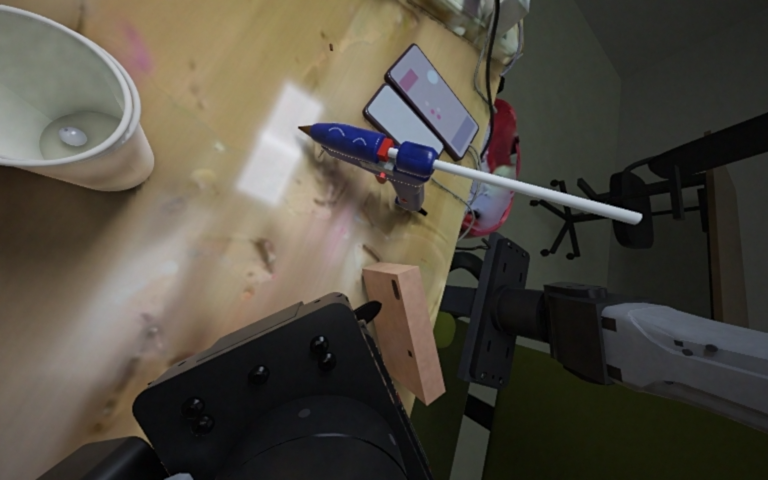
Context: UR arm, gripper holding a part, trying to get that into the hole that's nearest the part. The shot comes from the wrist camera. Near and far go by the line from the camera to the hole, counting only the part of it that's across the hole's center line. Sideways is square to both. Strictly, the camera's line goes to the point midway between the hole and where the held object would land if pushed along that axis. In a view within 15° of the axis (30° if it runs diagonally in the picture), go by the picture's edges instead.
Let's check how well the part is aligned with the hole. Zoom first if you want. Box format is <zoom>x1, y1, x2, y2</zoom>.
<zoom>320, 240, 420, 340</zoom>
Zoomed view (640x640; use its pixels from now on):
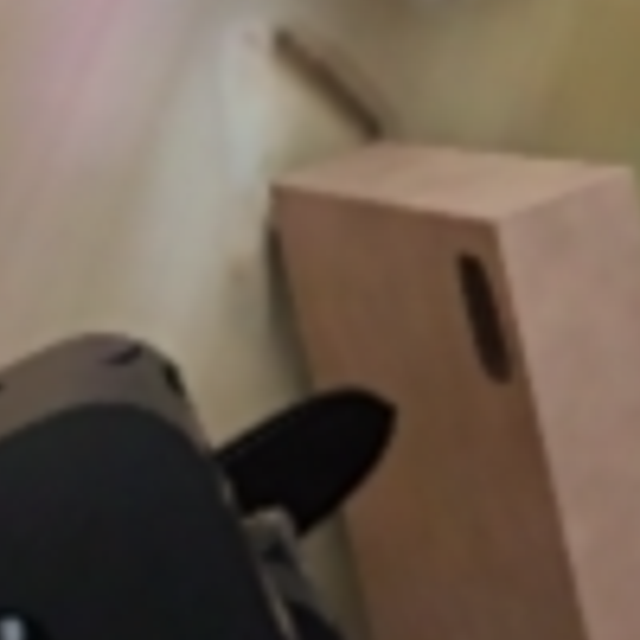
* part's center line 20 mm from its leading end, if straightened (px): (250, 465)
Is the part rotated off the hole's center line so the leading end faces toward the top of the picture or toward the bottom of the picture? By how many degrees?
up, 9°
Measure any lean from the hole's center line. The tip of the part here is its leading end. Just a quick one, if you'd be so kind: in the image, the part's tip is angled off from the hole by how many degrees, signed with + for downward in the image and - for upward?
-9°
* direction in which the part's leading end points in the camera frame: [0.76, -0.37, 0.53]
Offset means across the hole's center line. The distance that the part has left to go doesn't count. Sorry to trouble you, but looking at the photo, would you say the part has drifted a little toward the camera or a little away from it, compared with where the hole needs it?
away
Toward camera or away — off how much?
5.3 mm away from the camera.
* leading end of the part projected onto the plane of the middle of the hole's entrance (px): (482, 364)
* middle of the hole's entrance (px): (483, 318)
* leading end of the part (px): (386, 406)
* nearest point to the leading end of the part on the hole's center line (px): (386, 359)
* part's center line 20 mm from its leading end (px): (261, 489)
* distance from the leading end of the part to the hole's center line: 7.6 mm
